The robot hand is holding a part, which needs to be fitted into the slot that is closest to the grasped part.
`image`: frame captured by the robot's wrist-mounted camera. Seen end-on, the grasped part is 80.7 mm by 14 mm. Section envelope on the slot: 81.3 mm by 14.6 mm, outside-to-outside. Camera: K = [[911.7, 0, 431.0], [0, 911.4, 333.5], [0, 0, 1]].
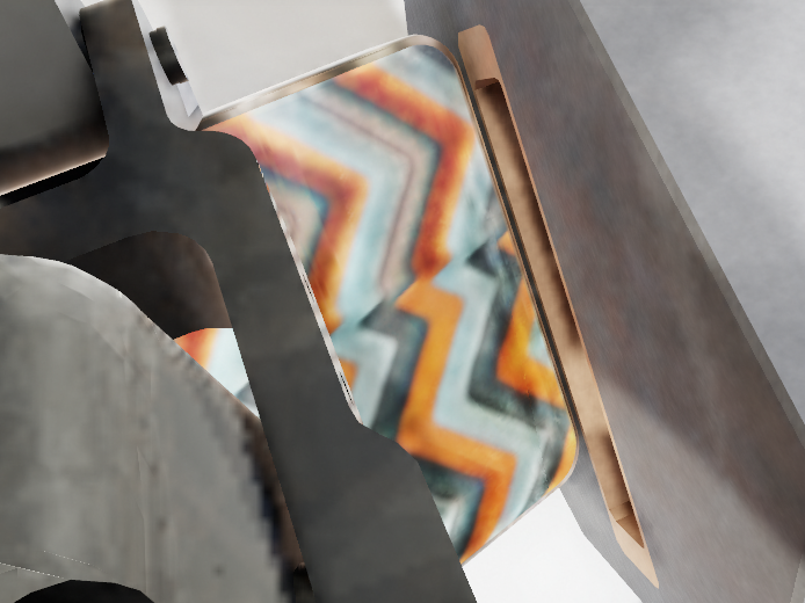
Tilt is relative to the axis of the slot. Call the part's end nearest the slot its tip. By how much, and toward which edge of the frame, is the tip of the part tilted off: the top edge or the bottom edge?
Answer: 9° toward the top edge
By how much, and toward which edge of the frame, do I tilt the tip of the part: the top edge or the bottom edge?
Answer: 9° toward the bottom edge
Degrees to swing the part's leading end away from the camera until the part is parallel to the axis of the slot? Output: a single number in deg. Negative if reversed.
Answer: -24
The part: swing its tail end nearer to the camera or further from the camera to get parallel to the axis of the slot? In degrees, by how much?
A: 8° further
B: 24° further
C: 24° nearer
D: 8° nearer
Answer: B
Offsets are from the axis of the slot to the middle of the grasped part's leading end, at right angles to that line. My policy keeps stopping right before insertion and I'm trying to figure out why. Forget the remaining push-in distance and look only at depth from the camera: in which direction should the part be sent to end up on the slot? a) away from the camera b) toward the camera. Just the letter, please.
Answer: b
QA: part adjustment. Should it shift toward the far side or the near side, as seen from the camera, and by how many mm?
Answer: Near side, 9.6 mm
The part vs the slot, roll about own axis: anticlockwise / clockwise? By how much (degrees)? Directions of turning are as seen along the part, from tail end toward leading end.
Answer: clockwise, 2°
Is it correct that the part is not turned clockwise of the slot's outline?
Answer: No
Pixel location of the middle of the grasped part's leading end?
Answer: (499, 261)
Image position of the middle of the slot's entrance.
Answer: (561, 324)
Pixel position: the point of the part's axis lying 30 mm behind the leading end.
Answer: (366, 341)
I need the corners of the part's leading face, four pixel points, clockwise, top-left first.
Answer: (402, 54), (455, 39), (588, 451), (534, 438)
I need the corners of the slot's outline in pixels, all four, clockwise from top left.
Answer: (471, 81), (498, 76), (646, 552), (611, 516)
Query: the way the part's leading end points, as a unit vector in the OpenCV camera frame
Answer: [0.73, -0.46, 0.51]
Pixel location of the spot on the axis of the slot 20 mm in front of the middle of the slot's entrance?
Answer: (449, 370)
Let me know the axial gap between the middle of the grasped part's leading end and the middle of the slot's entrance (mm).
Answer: 3.5 mm
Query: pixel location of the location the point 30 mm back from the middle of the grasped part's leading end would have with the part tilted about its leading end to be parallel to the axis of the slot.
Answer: (337, 326)
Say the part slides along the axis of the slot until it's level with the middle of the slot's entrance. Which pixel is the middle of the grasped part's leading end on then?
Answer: (518, 254)
